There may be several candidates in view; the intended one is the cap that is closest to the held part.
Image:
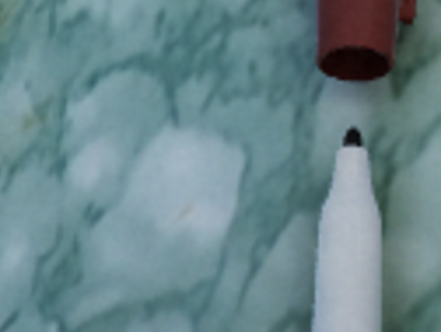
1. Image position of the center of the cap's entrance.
[355, 65]

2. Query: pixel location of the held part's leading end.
[353, 127]

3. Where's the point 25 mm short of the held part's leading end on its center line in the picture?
[347, 309]

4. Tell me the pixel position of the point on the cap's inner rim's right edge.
[389, 66]

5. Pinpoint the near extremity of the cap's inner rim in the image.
[355, 47]

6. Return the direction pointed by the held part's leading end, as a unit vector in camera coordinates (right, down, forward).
[0.04, -0.98, 0.18]

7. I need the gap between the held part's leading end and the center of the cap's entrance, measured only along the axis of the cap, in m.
0.0080 m

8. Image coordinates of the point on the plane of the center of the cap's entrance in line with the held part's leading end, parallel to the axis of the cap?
[355, 72]

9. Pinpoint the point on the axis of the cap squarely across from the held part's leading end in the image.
[353, 121]

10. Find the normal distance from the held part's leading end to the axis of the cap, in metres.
0.0021 m
